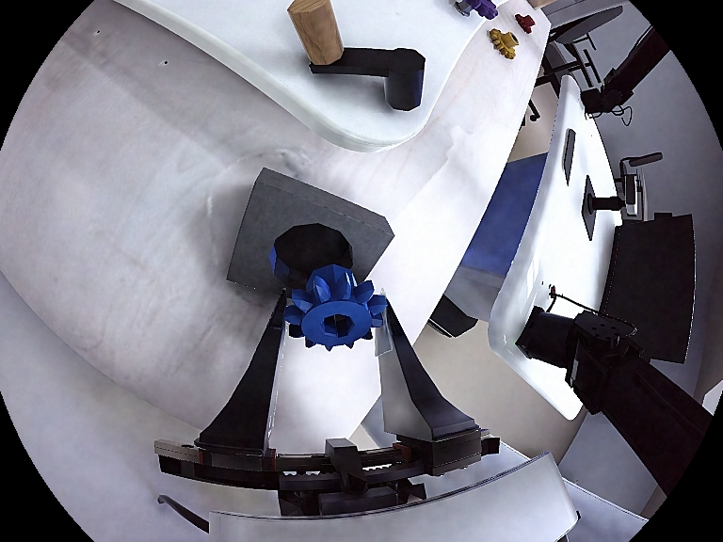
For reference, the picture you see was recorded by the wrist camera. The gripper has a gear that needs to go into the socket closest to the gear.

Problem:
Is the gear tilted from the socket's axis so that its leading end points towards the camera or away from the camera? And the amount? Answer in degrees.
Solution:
Towards, 1 degree
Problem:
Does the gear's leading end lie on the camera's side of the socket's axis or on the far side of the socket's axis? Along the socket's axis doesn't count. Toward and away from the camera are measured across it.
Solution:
Far side
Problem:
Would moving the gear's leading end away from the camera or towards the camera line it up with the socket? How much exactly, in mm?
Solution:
Towards, 12.1 mm
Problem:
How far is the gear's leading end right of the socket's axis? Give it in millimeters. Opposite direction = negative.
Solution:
9.9
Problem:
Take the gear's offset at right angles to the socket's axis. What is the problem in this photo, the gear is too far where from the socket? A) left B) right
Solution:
B
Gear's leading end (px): (331, 283)
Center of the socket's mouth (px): (311, 260)
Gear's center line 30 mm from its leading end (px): (337, 325)
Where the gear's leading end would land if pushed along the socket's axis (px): (330, 276)
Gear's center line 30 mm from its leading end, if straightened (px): (336, 325)
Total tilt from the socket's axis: 1 degree
